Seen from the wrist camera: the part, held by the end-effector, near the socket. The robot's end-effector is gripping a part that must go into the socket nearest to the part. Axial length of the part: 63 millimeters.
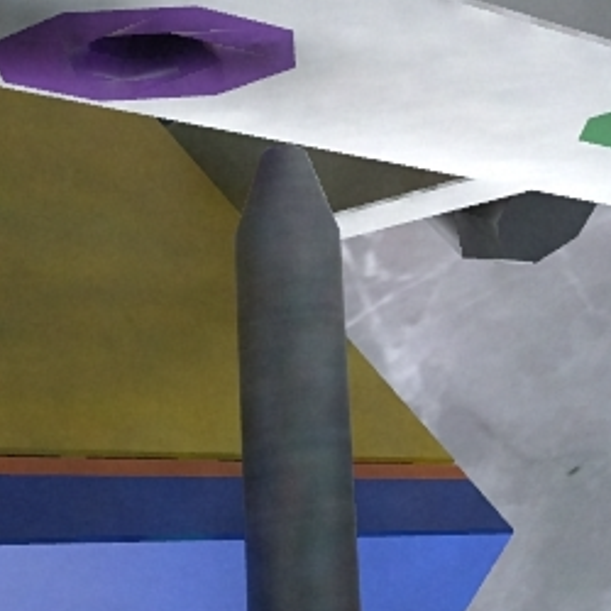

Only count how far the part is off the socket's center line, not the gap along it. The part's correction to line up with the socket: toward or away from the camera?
Toward

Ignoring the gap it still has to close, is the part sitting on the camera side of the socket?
No

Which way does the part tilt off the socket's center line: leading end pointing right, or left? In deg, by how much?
0°

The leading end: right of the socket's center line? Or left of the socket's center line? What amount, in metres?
0.0077 m right

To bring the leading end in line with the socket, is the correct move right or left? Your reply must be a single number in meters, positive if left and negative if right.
0.0077

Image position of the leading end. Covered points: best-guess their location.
(283, 148)

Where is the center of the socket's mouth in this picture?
(145, 57)

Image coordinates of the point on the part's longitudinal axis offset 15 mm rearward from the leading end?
(295, 416)

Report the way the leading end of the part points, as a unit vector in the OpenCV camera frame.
[-0.06, -0.94, 0.33]

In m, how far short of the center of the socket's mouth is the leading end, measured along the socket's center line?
0.0052 m

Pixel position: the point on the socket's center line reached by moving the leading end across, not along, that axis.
(146, 146)

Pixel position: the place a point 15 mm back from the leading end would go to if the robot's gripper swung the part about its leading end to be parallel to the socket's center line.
(295, 415)

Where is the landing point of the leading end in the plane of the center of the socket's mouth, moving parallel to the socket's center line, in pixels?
(279, 61)
